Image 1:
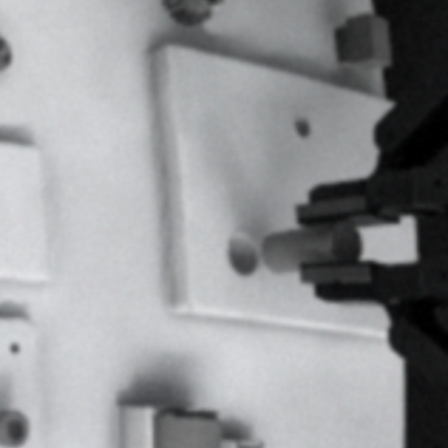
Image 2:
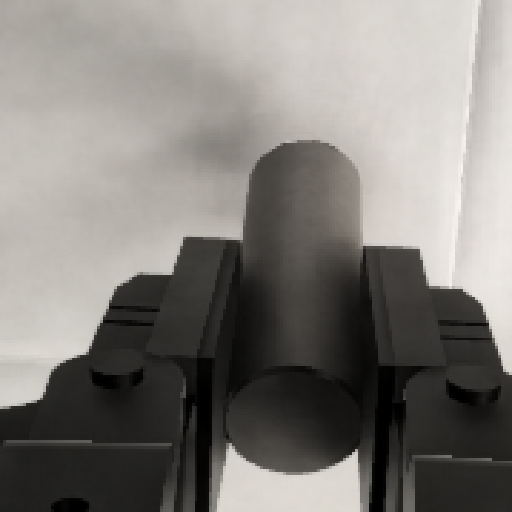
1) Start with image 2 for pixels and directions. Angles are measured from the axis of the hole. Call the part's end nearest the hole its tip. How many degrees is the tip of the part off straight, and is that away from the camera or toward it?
11°, toward the camera
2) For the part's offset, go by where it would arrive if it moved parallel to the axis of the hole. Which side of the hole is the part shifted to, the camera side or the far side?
The camera side, 6.1 mm.
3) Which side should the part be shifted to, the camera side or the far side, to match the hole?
The far side, 6.1 mm.
